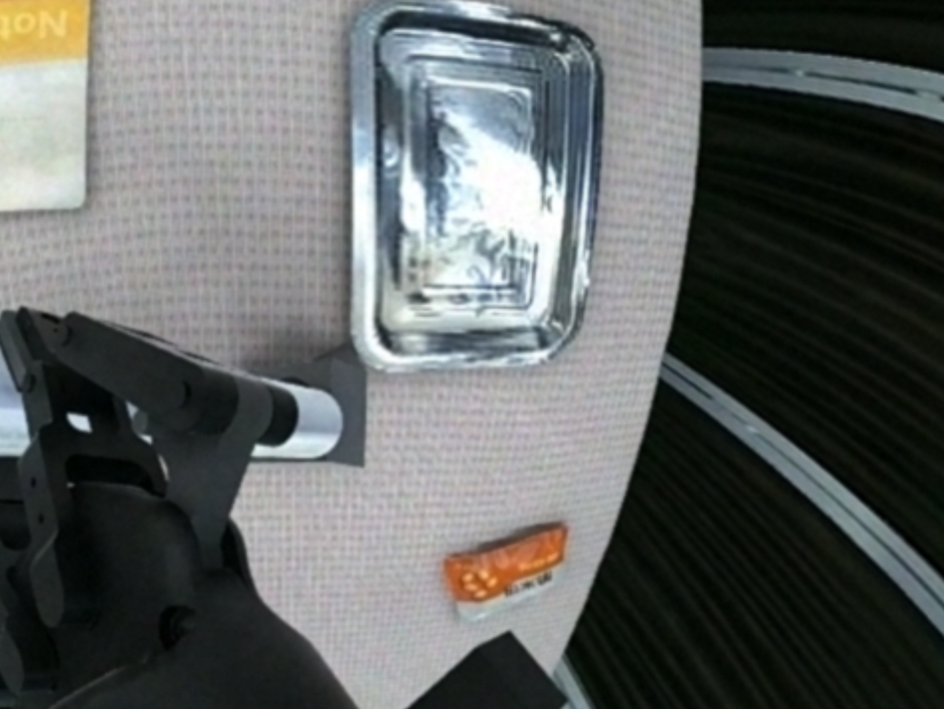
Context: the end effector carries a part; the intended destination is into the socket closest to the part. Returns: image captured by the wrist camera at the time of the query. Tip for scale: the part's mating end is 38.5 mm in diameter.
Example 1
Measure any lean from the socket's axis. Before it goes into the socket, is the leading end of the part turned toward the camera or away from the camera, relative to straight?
away
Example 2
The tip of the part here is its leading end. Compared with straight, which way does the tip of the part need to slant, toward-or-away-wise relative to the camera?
Toward the camera
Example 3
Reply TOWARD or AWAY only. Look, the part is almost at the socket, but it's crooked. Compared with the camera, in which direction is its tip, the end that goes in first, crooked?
AWAY
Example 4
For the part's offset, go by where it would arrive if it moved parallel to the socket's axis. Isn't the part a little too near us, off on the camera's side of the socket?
Yes
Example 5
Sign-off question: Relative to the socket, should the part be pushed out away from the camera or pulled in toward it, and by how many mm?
Out away from the camera, 25 mm
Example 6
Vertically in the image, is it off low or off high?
Low
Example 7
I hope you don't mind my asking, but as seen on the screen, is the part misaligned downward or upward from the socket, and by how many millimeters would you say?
Downward, 4 mm
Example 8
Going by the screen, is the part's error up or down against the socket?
The error is down on the screen.
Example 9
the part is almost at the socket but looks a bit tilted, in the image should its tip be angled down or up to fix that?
its tip should be angled down.
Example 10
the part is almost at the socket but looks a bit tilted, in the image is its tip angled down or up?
its tip is angled up.
